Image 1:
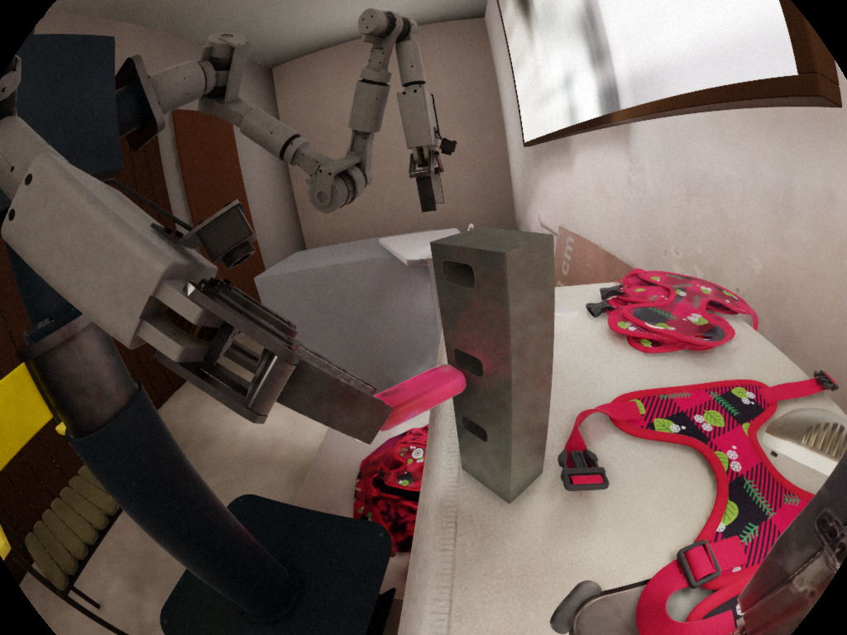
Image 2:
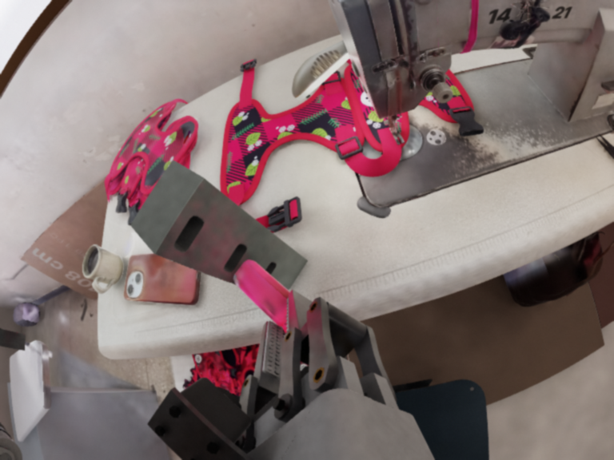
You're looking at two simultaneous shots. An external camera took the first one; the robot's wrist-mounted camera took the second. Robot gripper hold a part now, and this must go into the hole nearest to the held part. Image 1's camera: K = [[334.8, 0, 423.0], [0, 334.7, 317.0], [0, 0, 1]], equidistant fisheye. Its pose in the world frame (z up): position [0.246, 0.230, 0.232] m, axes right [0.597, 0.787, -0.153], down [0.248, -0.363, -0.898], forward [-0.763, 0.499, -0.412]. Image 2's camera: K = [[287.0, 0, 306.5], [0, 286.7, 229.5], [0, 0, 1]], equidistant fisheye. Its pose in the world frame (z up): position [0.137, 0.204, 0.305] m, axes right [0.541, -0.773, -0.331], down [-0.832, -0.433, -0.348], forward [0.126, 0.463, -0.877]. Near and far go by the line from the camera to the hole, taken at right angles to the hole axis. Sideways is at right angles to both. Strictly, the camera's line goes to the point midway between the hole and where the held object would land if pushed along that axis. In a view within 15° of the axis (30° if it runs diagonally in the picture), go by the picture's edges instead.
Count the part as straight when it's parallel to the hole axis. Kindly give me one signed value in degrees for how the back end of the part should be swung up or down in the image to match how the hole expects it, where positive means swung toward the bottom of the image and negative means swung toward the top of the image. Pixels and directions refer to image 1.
+4°
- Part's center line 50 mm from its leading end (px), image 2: x=283, y=307
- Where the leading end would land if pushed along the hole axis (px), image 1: x=463, y=370
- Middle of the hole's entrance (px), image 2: x=235, y=258
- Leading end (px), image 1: x=457, y=374

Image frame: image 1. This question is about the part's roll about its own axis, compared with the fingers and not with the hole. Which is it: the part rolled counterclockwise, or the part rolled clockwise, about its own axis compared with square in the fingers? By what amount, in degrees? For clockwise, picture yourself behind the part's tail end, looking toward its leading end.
Clockwise, 13°

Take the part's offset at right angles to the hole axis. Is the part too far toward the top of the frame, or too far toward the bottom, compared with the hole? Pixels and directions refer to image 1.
Too far toward the bottom

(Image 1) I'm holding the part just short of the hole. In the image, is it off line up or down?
down
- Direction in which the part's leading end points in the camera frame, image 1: [0.84, -0.33, 0.43]
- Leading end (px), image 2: x=241, y=269
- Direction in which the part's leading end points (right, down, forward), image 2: [-0.72, -0.50, 0.48]
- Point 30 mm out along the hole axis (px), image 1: x=429, y=385
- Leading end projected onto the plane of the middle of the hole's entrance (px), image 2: x=237, y=266

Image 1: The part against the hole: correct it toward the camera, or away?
toward the camera

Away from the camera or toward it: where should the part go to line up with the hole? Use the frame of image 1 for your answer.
Toward it

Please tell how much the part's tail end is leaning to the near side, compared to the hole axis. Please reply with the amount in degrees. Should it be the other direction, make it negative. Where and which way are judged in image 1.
-3

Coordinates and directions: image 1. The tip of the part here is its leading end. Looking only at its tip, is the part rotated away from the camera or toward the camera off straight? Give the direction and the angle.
Toward the camera, 3°
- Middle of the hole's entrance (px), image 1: x=468, y=362
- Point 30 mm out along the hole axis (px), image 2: x=261, y=277
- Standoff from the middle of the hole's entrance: 5 mm
